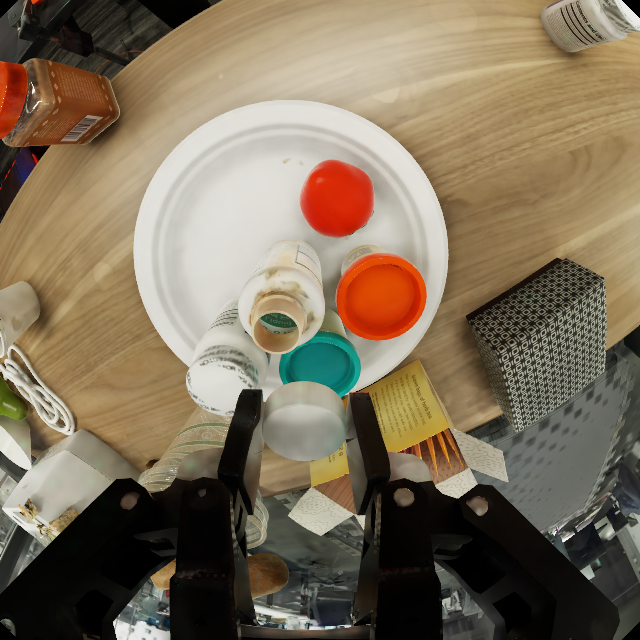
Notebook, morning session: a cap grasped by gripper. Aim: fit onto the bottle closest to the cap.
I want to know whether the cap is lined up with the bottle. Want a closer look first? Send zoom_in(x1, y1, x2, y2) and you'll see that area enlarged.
zoom_in(190, 250, 420, 480)
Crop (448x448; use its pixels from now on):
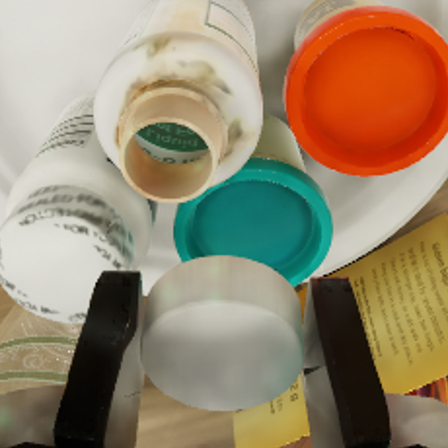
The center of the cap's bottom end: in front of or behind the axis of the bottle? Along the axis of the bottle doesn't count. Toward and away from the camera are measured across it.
Behind
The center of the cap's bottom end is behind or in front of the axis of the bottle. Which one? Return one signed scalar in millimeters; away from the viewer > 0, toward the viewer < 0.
9
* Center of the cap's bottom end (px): [223, 315]
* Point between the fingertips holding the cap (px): [222, 310]
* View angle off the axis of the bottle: 30°
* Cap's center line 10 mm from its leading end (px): [221, 357]
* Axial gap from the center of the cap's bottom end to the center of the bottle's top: 35 mm
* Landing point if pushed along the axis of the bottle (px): [227, 204]
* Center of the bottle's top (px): [167, 162]
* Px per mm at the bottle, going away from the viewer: 4.0
